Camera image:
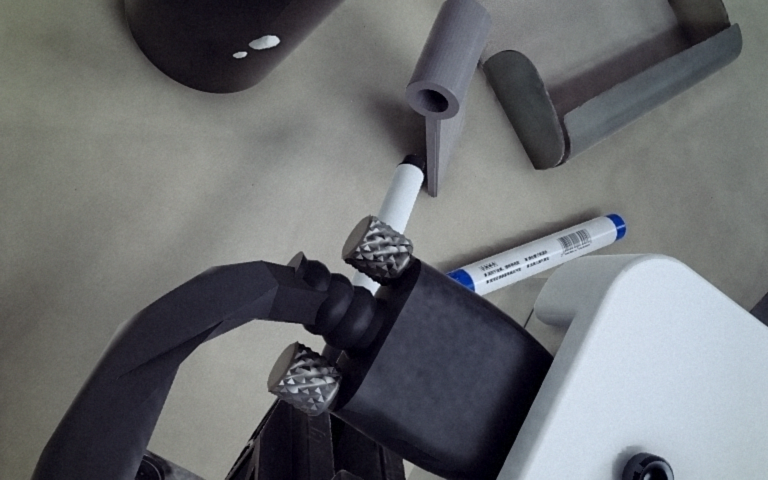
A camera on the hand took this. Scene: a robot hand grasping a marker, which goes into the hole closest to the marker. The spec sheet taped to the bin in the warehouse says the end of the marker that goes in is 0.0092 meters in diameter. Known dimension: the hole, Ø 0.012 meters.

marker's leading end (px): (414, 161)
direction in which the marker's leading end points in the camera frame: [0.30, -0.77, 0.56]

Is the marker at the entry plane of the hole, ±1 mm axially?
no
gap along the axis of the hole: 29.6 mm
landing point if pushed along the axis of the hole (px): (441, 91)

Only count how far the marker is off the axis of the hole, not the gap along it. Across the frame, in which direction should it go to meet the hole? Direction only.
left

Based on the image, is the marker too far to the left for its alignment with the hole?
No

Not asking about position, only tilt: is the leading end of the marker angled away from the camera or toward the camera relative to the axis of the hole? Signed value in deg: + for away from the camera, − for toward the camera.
+9

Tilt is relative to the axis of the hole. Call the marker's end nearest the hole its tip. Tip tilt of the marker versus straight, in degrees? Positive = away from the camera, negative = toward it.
+9°

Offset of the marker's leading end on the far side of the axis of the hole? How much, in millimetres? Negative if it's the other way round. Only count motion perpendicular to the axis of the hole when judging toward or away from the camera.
-6.9

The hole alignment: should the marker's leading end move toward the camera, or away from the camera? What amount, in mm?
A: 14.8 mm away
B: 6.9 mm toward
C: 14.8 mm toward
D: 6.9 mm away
D
